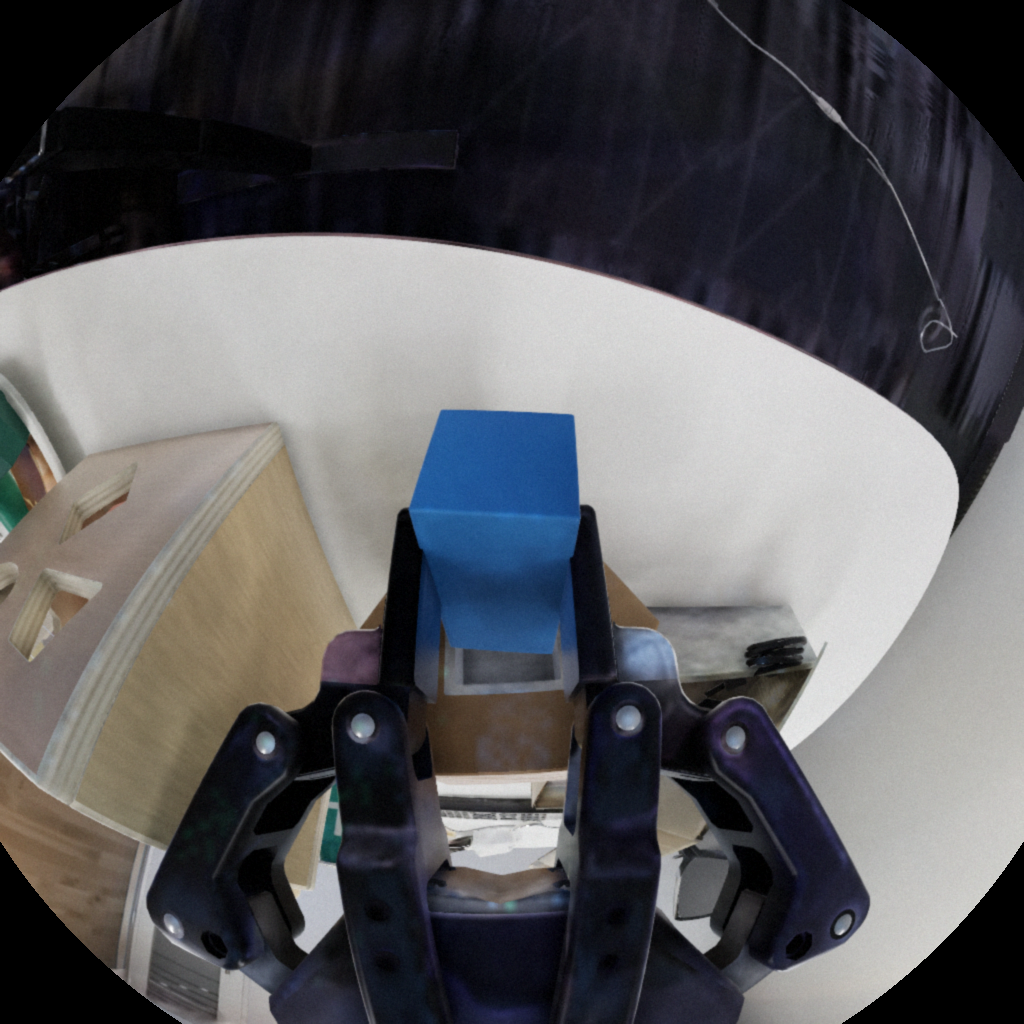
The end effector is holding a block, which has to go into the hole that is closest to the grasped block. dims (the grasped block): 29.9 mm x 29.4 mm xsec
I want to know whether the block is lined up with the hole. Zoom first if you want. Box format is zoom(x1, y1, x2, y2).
zoom(290, 440, 610, 760)
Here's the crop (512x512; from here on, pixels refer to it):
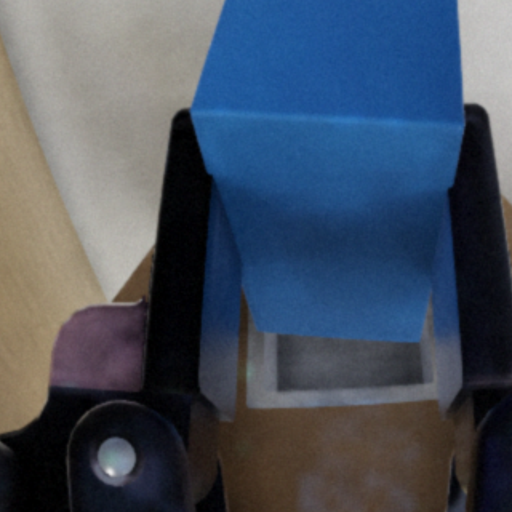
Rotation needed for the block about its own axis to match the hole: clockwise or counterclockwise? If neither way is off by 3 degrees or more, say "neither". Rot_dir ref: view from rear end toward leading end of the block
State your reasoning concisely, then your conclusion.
Across its leading end, its midline runs from (267,260) to (422,270)
Matched to the hole, that would run from (266,269) to (421,262)
So it's rolled about 7° clockwise
Answer: Counterclockwise
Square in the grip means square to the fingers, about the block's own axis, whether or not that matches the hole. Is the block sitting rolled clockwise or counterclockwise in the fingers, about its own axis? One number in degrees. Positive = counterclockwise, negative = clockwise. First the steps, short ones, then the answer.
Across its leading end, its midline runs from (267,260) to (422,270)
Square in the fingers, that would run from (266,266) to (421,264)
So it's rolled about 5° clockwise
Answer: -5
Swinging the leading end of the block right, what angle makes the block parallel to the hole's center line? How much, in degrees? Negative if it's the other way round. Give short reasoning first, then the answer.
Leading end at (344,266)
50 mm back along its center line: (338,81)
If it were straight, that would be at (330,84)
The difference has a component of 8.8 px right
At about 7.76 px/mm, that's 8.8 / 7.76 = 1.1 mm
Its rear end leans asin(1.1 / 50) = 1° that way, so its leading end points left
Answer: +1
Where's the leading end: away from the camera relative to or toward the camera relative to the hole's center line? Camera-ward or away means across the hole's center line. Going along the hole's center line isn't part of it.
Away
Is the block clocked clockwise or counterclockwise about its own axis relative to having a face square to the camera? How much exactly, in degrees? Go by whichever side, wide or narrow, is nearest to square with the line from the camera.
6 degrees clockwise
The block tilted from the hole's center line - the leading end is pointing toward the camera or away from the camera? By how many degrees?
0 degrees
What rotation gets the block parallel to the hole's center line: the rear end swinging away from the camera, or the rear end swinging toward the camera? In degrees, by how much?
0 degrees
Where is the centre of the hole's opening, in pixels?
(345,311)
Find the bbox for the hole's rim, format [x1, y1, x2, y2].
[263, 236, 434, 391]
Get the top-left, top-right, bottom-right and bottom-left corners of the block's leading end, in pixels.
(277,196), (423,204), (420,343), (255,332)
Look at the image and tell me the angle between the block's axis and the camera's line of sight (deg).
28
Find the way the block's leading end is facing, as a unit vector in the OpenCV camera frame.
[0.00, 0.66, 0.75]
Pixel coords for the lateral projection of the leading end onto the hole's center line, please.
(343,296)
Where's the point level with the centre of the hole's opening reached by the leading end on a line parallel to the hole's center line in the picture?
(345,282)
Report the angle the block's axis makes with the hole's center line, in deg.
1
